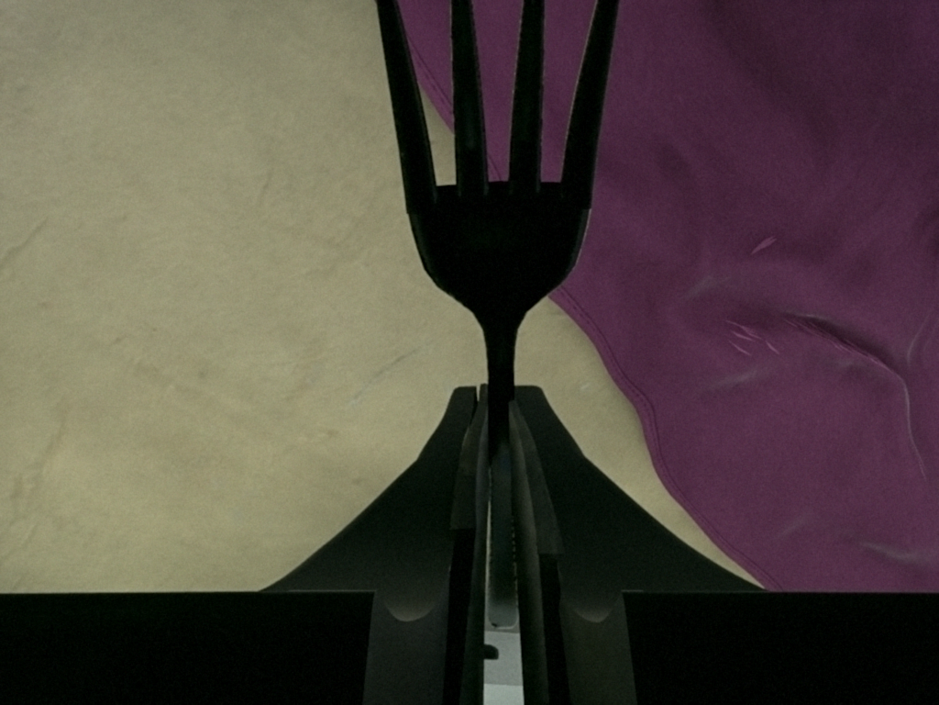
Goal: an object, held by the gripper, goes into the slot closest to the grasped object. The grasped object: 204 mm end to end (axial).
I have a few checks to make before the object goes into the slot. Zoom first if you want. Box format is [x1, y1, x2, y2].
[420, 550, 570, 700]
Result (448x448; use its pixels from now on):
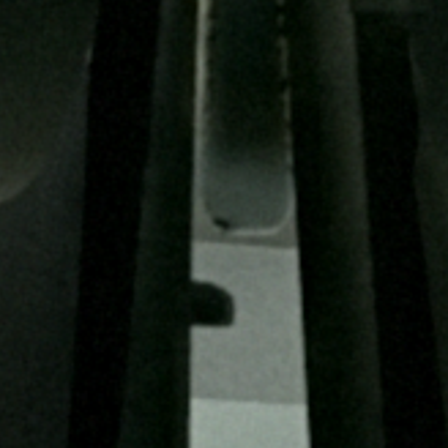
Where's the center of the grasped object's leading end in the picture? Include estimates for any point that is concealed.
(247,229)
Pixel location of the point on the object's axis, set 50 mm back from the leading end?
(247,40)
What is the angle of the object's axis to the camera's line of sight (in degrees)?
17°
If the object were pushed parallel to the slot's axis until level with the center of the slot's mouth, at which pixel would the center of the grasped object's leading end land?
(206,270)
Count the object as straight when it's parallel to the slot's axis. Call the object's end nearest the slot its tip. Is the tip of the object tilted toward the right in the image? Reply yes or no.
yes
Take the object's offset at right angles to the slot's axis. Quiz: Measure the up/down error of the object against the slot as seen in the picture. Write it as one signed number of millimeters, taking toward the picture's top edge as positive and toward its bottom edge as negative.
+3.2 mm
